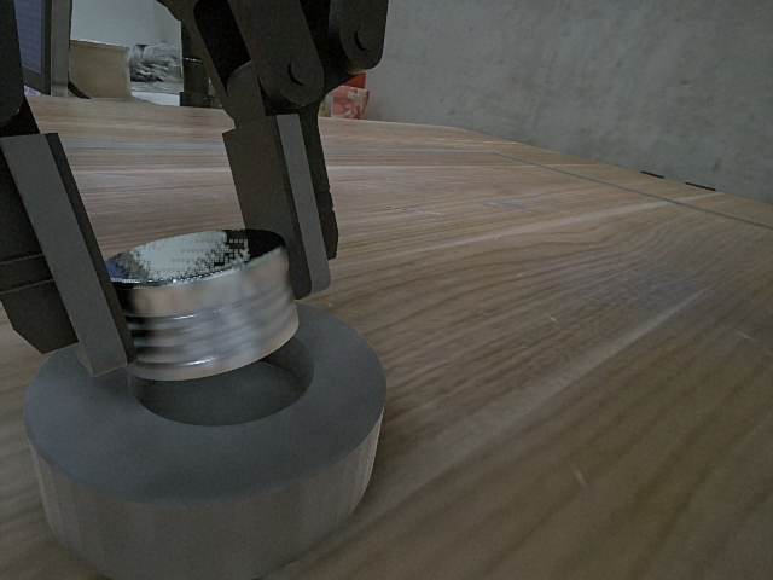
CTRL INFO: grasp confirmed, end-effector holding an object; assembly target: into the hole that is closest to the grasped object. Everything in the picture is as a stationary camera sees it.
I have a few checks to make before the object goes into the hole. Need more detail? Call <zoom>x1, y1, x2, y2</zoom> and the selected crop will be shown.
<zoom>10, 110, 400, 500</zoom>
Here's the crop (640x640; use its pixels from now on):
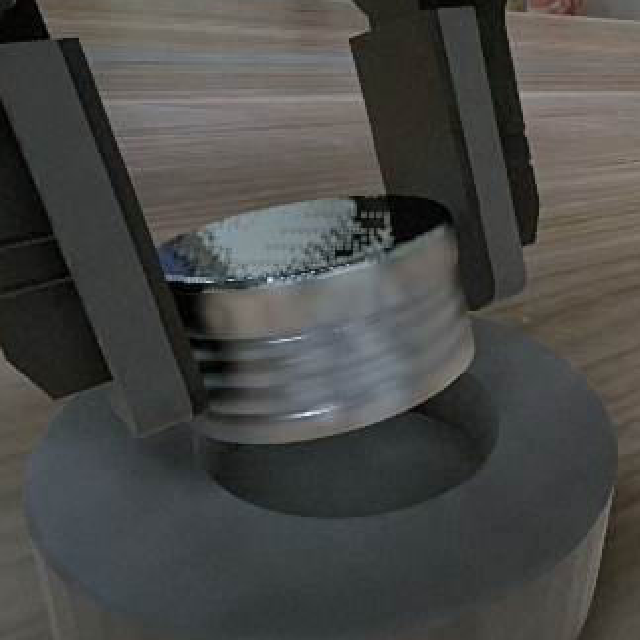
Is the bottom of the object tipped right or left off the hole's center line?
right
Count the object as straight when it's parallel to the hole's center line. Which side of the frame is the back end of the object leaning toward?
Left
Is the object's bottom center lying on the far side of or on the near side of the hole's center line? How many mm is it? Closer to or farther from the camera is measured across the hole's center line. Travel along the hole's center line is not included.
3 mm to the far side
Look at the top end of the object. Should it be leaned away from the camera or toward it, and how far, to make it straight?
Toward the camera, 8 degrees
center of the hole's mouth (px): (356, 418)
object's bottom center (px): (336, 368)
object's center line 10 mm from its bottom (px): (318, 295)
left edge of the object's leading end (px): (186, 399)
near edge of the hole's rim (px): (358, 517)
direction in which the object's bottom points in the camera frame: [0.08, 0.93, 0.36]
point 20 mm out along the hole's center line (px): (357, 279)
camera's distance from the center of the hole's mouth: 10.5 cm
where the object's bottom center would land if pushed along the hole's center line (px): (336, 407)
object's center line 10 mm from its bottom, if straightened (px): (336, 298)
